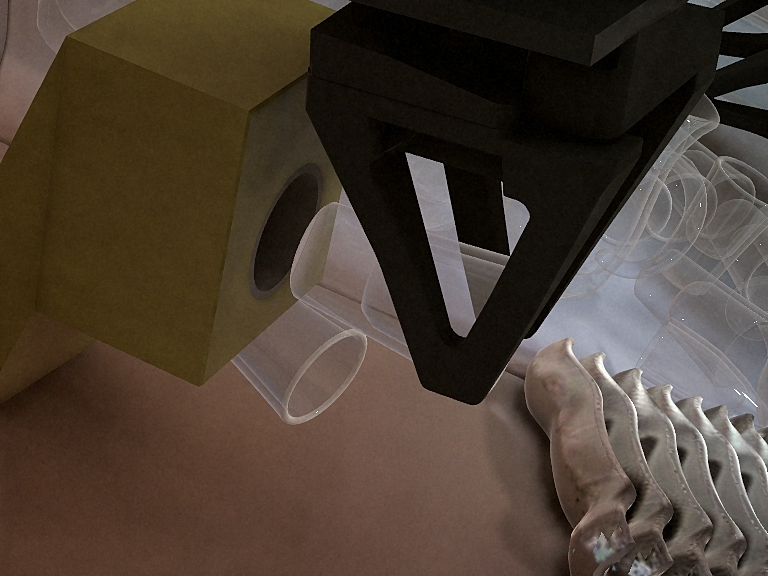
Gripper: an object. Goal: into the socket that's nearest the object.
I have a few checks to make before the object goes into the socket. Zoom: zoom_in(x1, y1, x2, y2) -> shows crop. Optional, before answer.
zoom_in(140, 50, 450, 360)
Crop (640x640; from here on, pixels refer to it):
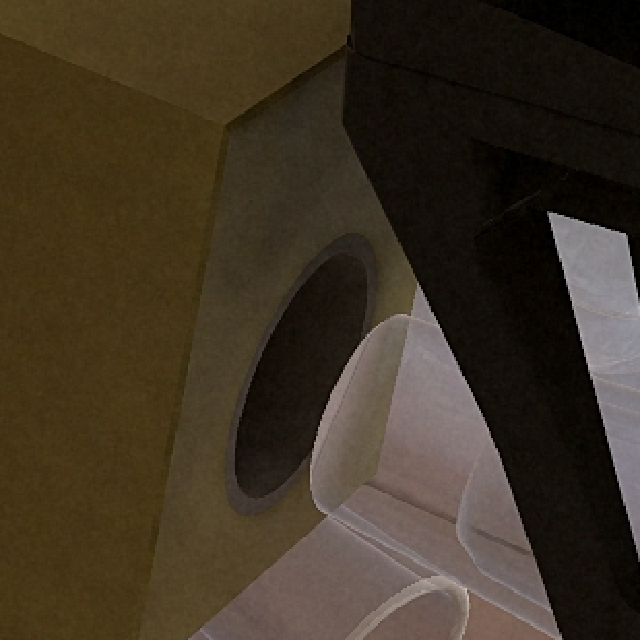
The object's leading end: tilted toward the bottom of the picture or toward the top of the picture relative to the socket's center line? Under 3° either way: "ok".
ok
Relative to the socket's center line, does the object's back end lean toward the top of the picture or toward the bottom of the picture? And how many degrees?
0°
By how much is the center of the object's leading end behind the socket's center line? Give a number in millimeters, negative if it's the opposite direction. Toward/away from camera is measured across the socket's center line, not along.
+3.0
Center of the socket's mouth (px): [302, 375]
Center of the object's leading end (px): [357, 410]
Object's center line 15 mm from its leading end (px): [473, 460]
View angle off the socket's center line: 71°
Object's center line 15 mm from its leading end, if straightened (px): [473, 460]
